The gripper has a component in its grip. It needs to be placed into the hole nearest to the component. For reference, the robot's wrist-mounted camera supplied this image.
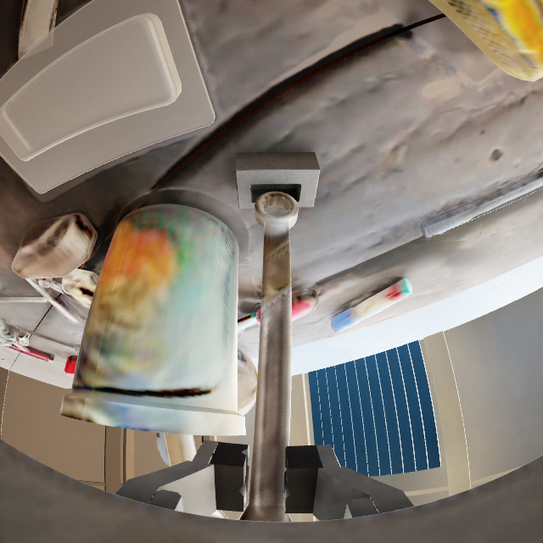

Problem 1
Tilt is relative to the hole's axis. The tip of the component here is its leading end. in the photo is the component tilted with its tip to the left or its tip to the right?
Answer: right
